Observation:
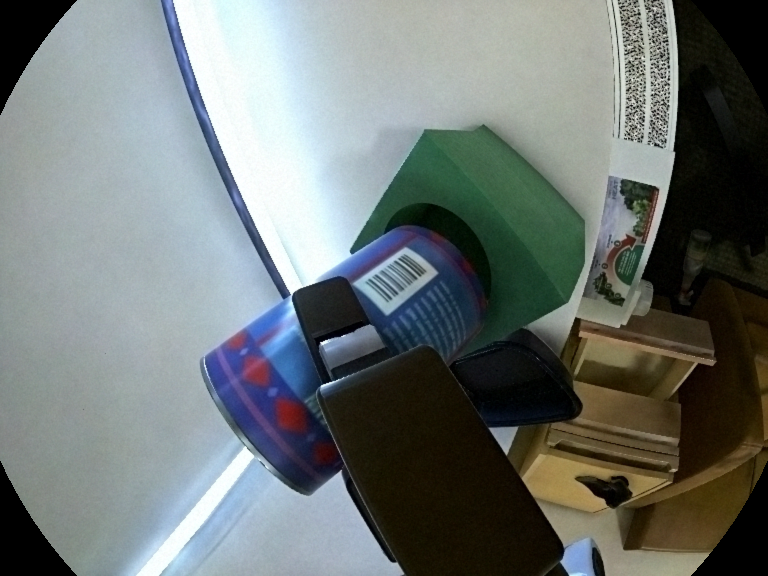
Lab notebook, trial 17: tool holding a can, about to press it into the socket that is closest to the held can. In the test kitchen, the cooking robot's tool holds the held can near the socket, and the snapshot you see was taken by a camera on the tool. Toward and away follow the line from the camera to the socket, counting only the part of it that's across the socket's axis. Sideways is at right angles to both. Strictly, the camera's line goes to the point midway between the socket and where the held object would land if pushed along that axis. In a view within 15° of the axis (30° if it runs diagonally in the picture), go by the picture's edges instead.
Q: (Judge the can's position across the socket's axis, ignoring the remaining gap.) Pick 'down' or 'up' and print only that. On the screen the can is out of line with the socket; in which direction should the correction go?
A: up

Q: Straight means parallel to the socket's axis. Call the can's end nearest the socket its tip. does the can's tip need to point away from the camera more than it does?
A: yes

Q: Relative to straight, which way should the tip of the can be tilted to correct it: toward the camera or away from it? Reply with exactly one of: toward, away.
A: away

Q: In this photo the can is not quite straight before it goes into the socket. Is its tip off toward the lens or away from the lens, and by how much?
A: Toward the lens, 9°

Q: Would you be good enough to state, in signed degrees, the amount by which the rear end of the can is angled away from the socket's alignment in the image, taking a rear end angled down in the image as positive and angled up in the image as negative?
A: +6°

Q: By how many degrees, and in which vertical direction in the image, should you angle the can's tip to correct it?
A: 6° down

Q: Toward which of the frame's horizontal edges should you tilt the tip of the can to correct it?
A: Toward the bottom edge
